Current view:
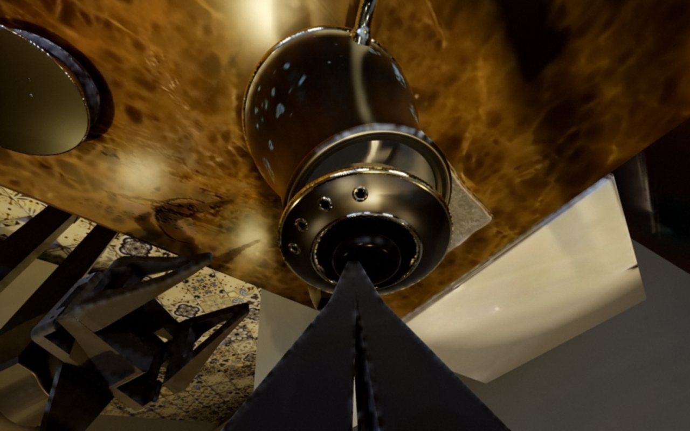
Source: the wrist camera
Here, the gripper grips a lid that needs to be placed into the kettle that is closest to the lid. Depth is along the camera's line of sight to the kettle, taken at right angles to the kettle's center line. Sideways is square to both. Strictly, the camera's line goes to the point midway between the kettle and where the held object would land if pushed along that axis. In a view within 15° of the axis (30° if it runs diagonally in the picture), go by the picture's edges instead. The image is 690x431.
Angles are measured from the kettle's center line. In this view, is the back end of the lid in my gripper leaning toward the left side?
Yes
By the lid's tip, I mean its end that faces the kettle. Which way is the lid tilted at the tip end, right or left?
Right
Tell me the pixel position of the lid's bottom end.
[362, 224]
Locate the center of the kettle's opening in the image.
[371, 213]
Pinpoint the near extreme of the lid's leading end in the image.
[336, 166]
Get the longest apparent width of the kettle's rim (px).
162
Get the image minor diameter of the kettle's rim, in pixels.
126
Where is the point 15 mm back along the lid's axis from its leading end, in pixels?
[364, 245]
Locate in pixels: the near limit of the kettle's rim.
[342, 143]
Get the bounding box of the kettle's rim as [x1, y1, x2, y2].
[292, 135, 447, 268]
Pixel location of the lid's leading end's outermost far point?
[382, 267]
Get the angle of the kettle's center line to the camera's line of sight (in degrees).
39
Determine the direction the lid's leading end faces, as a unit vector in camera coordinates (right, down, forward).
[-0.01, -0.62, 0.79]
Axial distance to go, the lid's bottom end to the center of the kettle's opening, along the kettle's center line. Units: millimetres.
7.7 mm
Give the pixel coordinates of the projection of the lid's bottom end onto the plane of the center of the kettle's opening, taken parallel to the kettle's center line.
[359, 215]
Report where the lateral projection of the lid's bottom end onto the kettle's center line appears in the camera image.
[376, 221]
